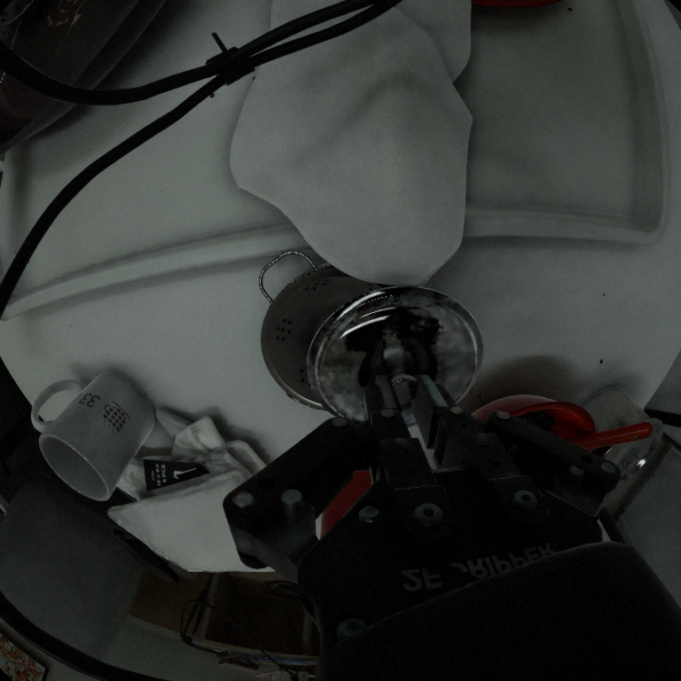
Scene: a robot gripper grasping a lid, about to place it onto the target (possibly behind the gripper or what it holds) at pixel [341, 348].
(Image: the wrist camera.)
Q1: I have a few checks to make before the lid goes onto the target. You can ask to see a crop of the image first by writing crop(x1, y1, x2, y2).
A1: crop(190, 100, 600, 510)
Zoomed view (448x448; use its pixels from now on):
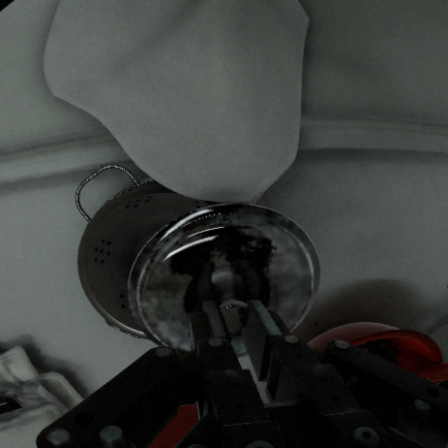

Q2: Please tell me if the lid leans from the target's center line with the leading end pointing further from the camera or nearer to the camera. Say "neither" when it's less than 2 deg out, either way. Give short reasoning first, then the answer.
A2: If it were straight, the lid would be seen about 33° from end-on
It's seen about 39° from end-on
Its tail end leans 39 - 33 = 6° further from the camera, so its leading end points nearer to the camera
Final answer: Nearer

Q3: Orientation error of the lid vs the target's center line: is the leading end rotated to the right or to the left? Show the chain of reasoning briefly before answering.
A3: Leading end at (227, 294)
10 mm back along its center line: (230, 307)
If it were straight, that would be at (229, 305)
The difference has a component of 0.6 px to the right
At about 2.11 px/mm, that's 0.6 / 2.11 = 0.3 mm
Its tail end leans asin(0.3 / 10) = 2° that way, so its leading end points to the left
Final answer: Left
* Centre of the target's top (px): (165, 271)
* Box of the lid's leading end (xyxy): [127, 203, 319, 359]
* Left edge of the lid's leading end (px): (129, 304)
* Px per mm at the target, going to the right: 1.8
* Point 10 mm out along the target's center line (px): (165, 280)
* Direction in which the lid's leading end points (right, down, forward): [-0.02, -0.54, 0.84]
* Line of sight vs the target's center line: 28 deg
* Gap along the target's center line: 26.4 mm
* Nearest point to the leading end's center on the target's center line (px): (164, 297)
